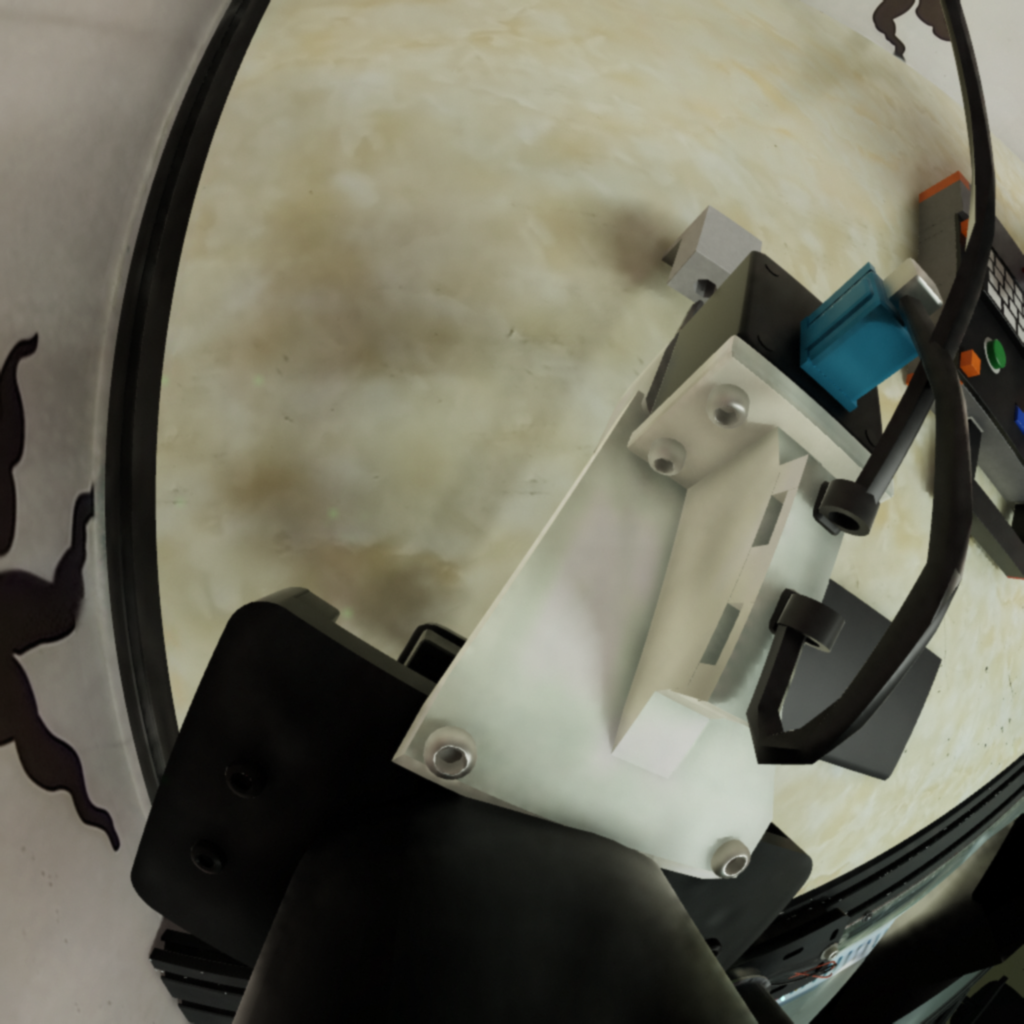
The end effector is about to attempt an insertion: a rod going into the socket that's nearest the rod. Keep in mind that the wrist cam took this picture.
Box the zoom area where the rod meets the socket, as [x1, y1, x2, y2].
[660, 240, 760, 340]
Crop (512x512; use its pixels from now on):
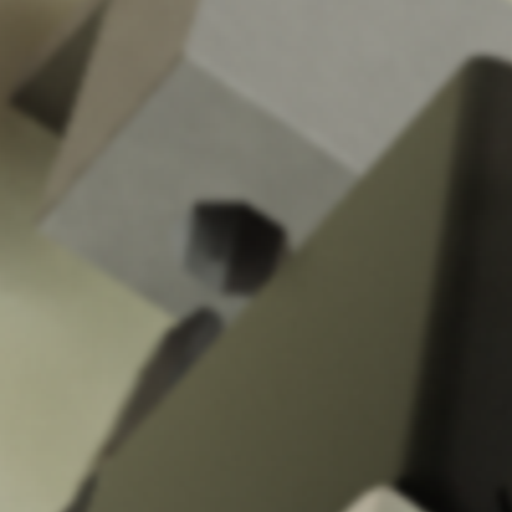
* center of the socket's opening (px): (232, 249)
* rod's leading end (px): (212, 315)
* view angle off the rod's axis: 56 deg
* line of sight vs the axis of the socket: 40 deg
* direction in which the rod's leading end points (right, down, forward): [0.51, -0.86, 0.05]
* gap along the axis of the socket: 5.0 mm
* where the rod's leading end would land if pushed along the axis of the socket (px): (224, 270)
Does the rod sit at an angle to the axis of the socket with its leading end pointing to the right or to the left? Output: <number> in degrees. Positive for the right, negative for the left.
+10
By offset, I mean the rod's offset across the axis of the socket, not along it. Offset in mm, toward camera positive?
-2.3 mm
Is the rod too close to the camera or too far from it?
Too far
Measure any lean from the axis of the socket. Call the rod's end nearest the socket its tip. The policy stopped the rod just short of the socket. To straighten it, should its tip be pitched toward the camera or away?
Its tip should be pitched away from the camera.
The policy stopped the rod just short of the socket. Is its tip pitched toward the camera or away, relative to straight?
Its tip is pitched toward the camera.
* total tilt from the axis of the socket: 16 deg
